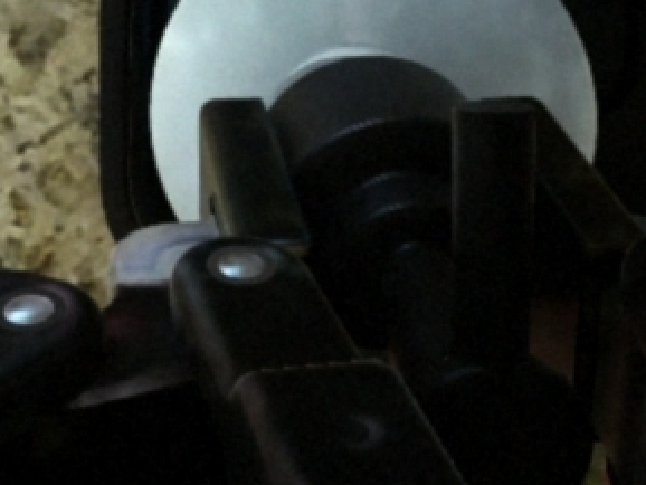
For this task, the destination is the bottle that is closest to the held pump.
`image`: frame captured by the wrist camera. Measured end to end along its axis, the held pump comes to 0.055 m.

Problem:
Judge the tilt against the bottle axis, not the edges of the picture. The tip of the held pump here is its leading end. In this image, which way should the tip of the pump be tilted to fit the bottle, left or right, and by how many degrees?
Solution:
Right, 14 degrees
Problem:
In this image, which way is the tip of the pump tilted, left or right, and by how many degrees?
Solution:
Left, 14 degrees
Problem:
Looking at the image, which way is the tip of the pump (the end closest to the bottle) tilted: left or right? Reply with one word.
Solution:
left
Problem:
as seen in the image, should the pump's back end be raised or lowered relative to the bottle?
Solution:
it should be raised.
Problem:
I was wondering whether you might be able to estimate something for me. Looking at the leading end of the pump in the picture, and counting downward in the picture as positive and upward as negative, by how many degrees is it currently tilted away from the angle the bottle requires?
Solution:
-17°
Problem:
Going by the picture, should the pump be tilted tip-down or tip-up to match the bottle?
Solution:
tip-down
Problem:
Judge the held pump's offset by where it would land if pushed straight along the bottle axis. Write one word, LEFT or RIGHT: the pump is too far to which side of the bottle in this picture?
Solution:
RIGHT
